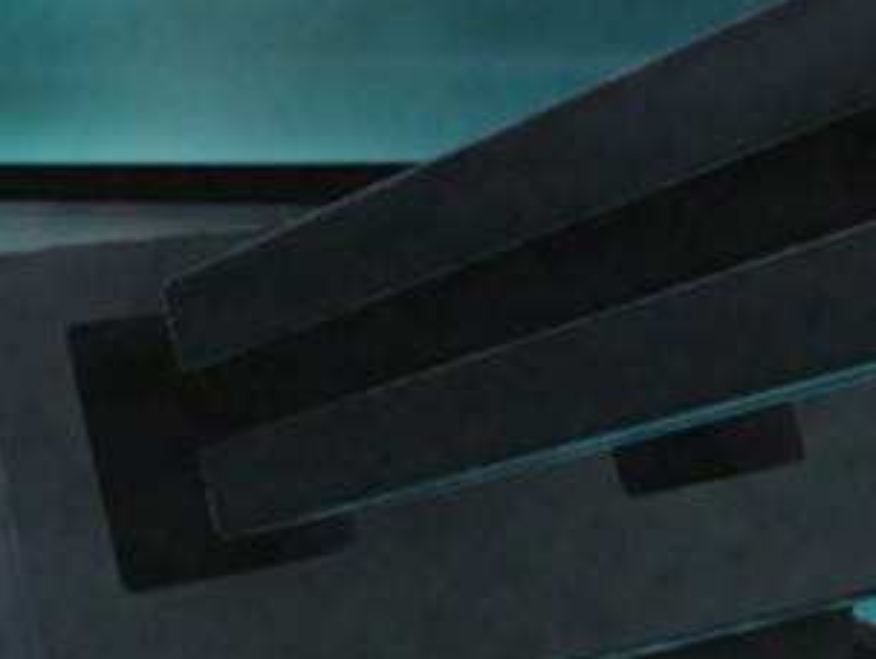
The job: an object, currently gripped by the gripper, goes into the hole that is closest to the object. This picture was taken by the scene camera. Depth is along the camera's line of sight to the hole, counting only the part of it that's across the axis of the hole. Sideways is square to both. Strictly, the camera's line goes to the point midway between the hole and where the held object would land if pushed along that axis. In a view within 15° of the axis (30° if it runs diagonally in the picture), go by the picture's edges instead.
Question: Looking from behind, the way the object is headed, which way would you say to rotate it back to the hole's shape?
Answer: Clockwise.

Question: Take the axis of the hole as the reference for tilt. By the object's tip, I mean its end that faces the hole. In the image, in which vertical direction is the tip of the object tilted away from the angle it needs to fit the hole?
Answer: Up

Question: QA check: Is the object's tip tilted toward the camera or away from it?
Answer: The tip is tilted 2° toward the camera.

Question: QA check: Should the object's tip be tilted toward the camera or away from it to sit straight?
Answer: The tip should be tilted 2° away from the camera.

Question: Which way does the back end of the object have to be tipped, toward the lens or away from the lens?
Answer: Toward the lens
